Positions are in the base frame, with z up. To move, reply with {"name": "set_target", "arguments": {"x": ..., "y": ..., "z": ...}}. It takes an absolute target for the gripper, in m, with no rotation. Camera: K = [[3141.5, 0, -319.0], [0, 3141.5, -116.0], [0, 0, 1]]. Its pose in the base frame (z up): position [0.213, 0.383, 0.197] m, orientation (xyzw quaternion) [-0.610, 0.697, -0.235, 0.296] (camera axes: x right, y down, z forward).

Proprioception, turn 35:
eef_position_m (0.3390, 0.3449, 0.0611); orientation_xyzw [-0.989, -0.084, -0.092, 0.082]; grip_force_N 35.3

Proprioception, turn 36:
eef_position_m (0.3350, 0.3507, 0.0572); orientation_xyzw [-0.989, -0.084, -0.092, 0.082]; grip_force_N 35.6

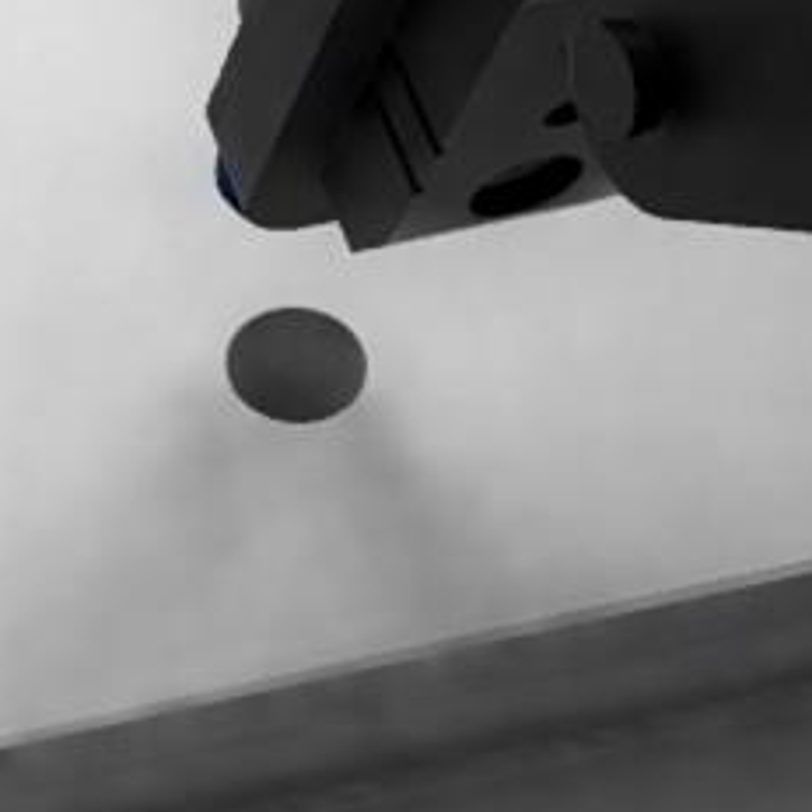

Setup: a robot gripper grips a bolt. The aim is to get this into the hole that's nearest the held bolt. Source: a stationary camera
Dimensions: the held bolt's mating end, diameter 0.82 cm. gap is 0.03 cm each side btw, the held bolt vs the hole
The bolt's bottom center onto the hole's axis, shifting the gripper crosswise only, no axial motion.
{"name": "set_target", "arguments": {"x": 0.3281, "y": 0.3508, "z": 0.0572}}

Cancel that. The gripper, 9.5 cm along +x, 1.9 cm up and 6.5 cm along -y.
{"name": "set_target", "arguments": {"x": 0.4300, "y": 0.2857, "z": 0.0762}}

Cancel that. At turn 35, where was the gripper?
(0.3390, 0.3449, 0.0611)
